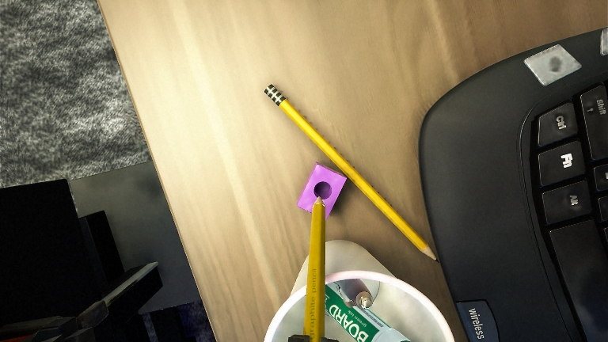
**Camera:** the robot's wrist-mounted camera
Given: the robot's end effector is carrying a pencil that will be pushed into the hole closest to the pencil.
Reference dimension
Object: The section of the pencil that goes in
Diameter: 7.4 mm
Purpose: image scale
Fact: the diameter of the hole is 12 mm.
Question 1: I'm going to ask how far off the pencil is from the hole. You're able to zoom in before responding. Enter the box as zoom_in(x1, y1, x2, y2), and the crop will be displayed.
zoom_in(270, 140, 370, 240)
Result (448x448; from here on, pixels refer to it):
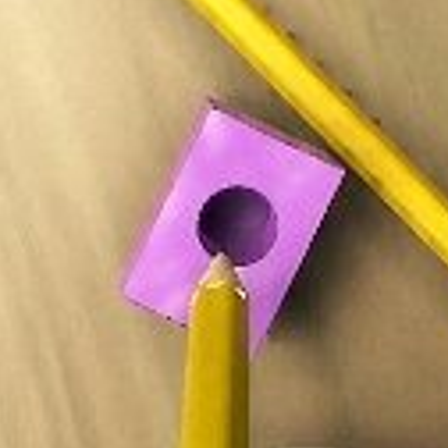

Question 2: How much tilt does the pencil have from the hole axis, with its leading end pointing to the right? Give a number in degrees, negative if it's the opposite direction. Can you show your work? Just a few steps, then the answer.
Leading end at [222, 246]
30 mm back along its center line: [218, 361]
If it were straight, that would be at [230, 284]
The difference has a component of 12.0 px to the left
At about 8.55 px/mm, that's 12.0 / 8.55 = 1.4 mm
Its back end leans asin(1.4 / 30) = 3° that way, so its leading end points to the right
So: 3

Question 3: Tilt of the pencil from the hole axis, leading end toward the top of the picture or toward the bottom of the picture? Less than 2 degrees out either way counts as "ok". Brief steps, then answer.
Leading end at [222, 246]
30 mm back along its center line: [218, 361]
If it were straight, that would be at [230, 284]
The difference has a component of 79.9 px toward the bottom of the picture
At about 8.44 px/mm, that's 79.9 / 8.44 = 9.5 mm
Its back end leans asin(9.5 / 30) = 18° that way, so its leading end points toward the top of the picture
So: Up

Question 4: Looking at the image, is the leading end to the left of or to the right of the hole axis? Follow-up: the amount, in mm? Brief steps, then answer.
Leading end at [222, 246], hole at [237, 226]
Gap along the axis ≈ 19.7 mm
Pushed straight in, it lands at [218, 227]
Its miss has a component of 19.0 px to the left
Scale that way ≈ 6.82 px/mm
Offset = 19.0 / 6.82 = 2.8 mm
So: Left, 2.8 mm
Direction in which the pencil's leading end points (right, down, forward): [0.06, -0.39, 0.92]
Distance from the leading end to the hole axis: 2.8 mm
